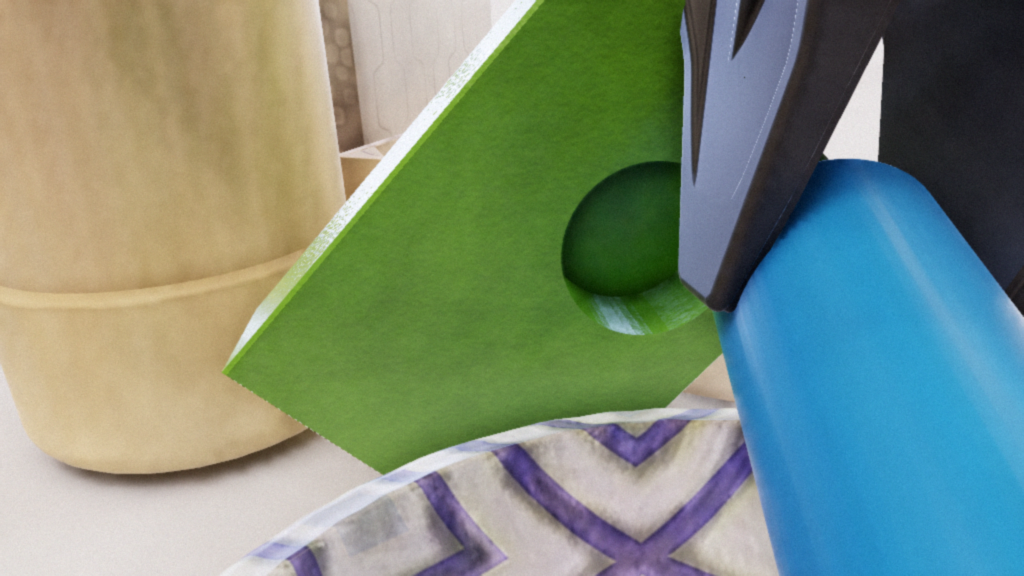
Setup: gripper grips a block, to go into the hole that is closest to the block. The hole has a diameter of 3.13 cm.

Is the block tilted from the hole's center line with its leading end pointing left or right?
right
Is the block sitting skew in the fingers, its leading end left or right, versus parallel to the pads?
left
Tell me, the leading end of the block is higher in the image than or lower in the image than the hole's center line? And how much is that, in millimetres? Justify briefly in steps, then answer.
Leading end at [817, 255], hole at [651, 252]
Gap along the axis ≈ 28.2 mm
Pushed straight in, it lands at [730, 200]
Its miss has a component of 49.0 px toward the top of the picture
Scale that way ≈ 5.7 px/mm
Offset = 49.0 / 5.7 = 8.6 mm
=> higher, 8.6 mm
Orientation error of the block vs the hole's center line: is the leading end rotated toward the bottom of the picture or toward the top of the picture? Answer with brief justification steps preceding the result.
Leading end at [817, 255]
30 mm back along its center line: [901, 439]
If it were straight, that would be at [985, 361]
The difference has a component of 88.4 px toward the bottom of the picture
At about 9.42 px/mm, that's 88.4 / 9.42 = 9.4 mm
Its rear end leans asin(9.4 / 30) = 18° that way, so its leading end points toward the top of the picture
=> up
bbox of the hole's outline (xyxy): [561, 161, 739, 334]
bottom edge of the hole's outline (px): [644, 335]
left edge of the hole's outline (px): [560, 255]
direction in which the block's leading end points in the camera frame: [0.05, -0.64, 0.76]
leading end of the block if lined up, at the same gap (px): [714, 319]
